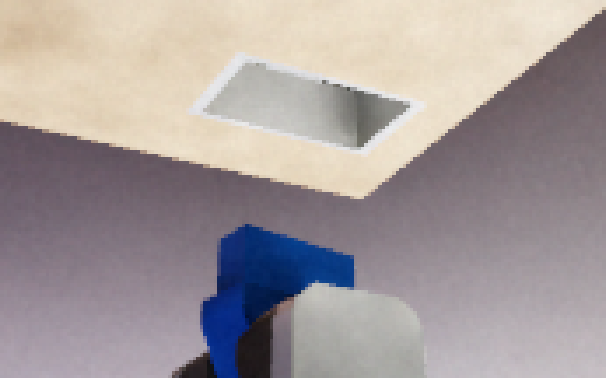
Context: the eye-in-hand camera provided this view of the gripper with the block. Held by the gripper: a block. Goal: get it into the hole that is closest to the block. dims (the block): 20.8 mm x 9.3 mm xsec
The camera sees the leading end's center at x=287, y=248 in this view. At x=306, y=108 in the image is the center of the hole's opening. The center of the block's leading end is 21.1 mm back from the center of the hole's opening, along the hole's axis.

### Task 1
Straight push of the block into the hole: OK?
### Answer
Not yet. Roll the block 9° counterclockwise, as seen from its tail end. Move the block 3.0 mm right. Then slide it straight in.

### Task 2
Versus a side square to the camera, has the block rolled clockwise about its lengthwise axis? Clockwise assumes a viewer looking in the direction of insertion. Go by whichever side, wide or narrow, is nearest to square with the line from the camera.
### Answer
Yes

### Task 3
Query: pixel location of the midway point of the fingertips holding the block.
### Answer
x=283, y=325

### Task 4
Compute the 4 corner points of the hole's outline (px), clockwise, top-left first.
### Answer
x=243, y=58, x=413, y=104, x=360, y=150, x=201, y=112

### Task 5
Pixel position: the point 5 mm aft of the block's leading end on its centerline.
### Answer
x=287, y=283

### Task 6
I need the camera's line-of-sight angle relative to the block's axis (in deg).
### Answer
66°

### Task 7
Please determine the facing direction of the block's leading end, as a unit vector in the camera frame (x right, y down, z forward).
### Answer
[0.01, -0.94, 0.34]

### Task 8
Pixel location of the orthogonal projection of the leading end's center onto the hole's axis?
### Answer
x=310, y=246

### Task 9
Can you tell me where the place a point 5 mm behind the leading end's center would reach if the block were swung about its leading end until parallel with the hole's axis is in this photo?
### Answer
x=288, y=283

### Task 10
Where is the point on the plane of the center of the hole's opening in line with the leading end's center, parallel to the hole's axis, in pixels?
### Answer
x=285, y=110
